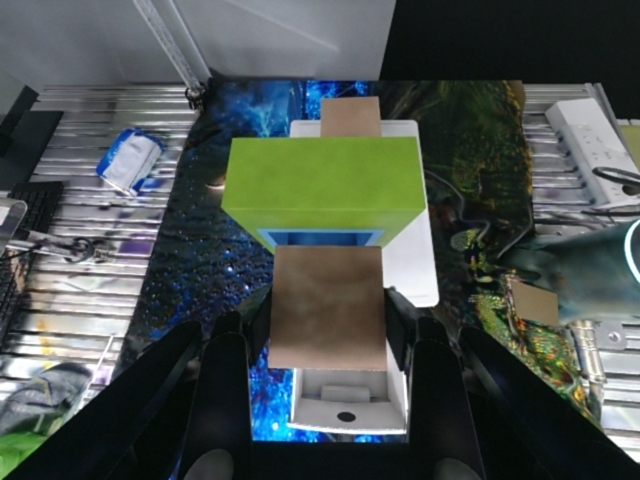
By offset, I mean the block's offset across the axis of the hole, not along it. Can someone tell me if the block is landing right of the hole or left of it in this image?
It's landing right of it.

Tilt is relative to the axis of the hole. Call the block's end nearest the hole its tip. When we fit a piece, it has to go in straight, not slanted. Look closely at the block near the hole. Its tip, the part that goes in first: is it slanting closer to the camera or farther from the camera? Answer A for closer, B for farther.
A
